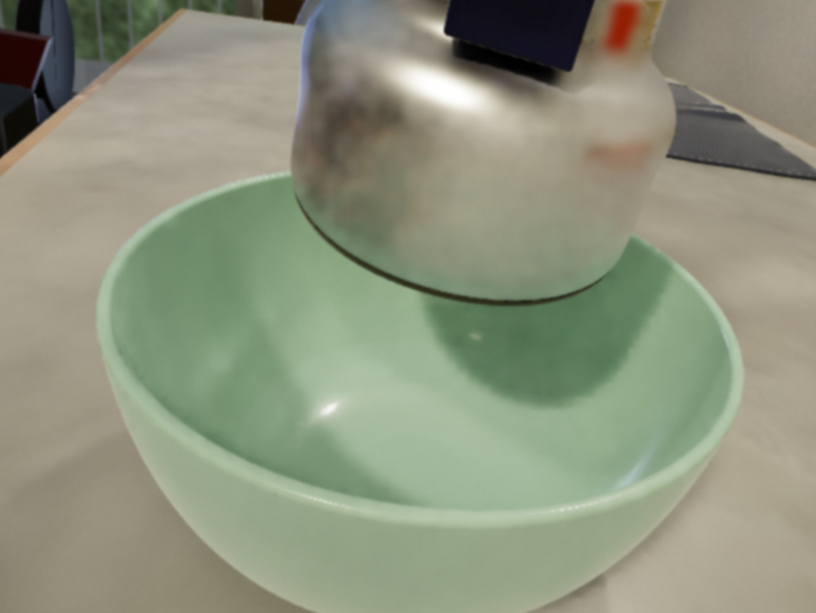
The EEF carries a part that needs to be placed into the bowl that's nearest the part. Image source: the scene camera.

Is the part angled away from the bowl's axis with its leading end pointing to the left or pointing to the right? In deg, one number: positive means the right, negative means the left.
-5
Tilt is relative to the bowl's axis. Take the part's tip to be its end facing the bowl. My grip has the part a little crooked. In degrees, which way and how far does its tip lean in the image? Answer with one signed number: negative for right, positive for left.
5°
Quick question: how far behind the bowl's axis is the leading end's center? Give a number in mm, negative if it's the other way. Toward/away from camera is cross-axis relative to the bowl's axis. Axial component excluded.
1.7
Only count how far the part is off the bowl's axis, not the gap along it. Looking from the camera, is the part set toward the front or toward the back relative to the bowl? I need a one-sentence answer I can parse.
It is set toward the back.
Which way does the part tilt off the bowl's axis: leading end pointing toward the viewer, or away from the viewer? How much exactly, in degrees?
away, 6°
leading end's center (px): (462, 203)
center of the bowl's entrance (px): (447, 272)
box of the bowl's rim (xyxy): [111, 168, 732, 504]
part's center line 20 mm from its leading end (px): (481, 130)
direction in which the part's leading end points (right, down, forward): [-0.26, 0.83, 0.49]
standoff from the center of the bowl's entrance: 18.8 mm
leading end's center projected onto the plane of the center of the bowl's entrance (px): (451, 269)
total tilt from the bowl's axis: 8°
